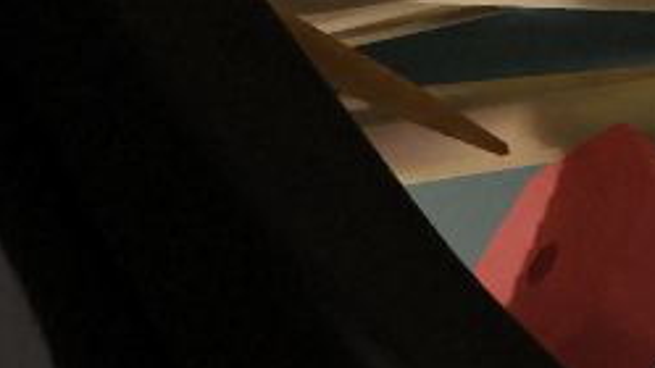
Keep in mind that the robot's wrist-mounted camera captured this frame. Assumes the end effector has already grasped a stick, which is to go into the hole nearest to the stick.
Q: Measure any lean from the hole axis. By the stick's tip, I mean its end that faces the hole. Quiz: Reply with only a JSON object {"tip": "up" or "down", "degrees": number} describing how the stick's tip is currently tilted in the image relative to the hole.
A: {"tip": "up", "degrees": 6}
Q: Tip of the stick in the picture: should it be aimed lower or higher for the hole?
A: lower
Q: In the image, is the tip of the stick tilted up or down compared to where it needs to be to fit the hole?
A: up
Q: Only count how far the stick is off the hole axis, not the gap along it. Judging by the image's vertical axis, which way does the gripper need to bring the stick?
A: Down
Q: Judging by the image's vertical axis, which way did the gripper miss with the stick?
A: Up
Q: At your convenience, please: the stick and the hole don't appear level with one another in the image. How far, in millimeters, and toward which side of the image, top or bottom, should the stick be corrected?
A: Toward the bottom, 3 mm
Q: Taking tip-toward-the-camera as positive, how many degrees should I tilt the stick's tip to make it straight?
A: 6 degrees
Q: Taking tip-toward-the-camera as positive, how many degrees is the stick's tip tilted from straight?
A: -6 degrees
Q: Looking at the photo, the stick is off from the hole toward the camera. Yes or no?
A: No
